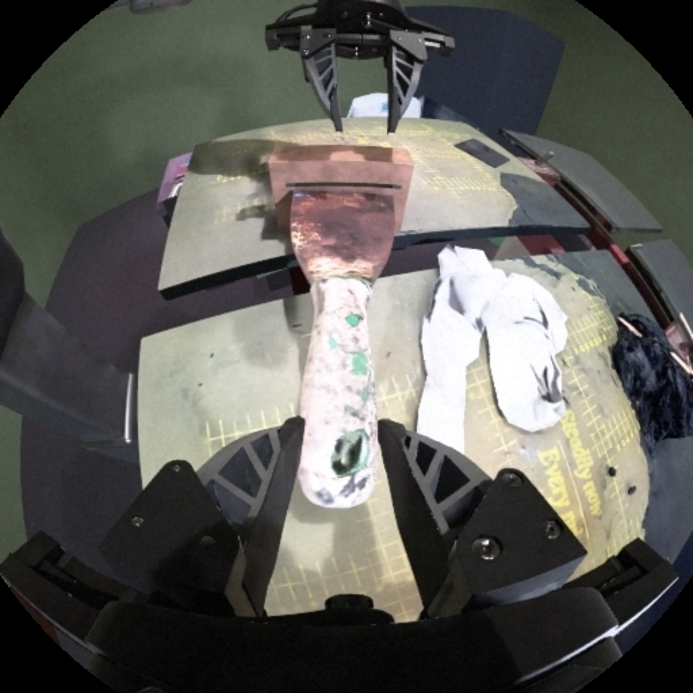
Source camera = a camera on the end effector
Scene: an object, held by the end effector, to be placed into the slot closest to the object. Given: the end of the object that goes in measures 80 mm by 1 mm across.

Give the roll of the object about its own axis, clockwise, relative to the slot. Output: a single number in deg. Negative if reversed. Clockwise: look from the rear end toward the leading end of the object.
1
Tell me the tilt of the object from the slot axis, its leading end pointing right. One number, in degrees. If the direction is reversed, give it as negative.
1
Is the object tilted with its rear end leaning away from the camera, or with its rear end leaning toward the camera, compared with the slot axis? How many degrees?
toward, 1°
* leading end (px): (343, 191)
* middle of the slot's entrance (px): (343, 184)
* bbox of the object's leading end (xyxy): [294, 190, 392, 195]
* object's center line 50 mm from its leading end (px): (342, 227)
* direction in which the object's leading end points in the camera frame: [0.00, -0.87, 0.49]
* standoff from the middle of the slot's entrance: 12.7 mm
